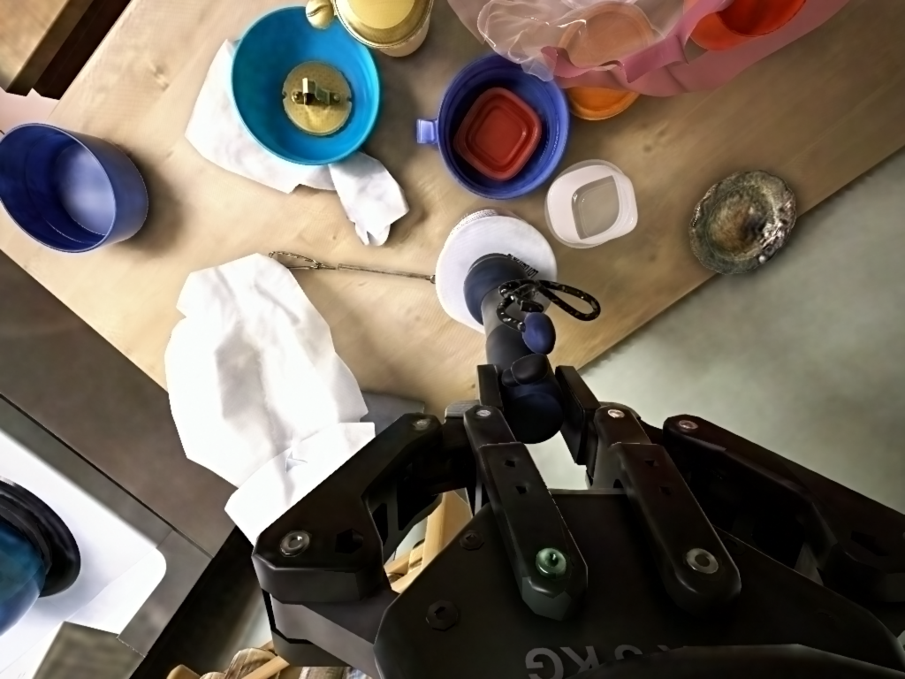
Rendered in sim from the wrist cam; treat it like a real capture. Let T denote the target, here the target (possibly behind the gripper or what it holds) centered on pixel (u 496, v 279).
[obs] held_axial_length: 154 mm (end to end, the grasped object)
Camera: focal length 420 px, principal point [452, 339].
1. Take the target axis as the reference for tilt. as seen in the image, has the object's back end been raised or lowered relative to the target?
it's been lowered.

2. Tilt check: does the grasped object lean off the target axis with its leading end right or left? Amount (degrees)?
2° left
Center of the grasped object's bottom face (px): [494, 280]
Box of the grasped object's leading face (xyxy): [465, 252, 522, 307]
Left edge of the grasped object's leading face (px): [465, 280]
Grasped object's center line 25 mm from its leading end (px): [497, 293]
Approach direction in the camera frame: [0.04, -0.35, 0.94]
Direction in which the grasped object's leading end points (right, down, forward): [0.00, -0.45, 0.89]
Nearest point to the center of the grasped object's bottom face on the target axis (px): [496, 281]
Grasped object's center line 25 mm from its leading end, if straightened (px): [496, 289]
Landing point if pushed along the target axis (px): [493, 278]
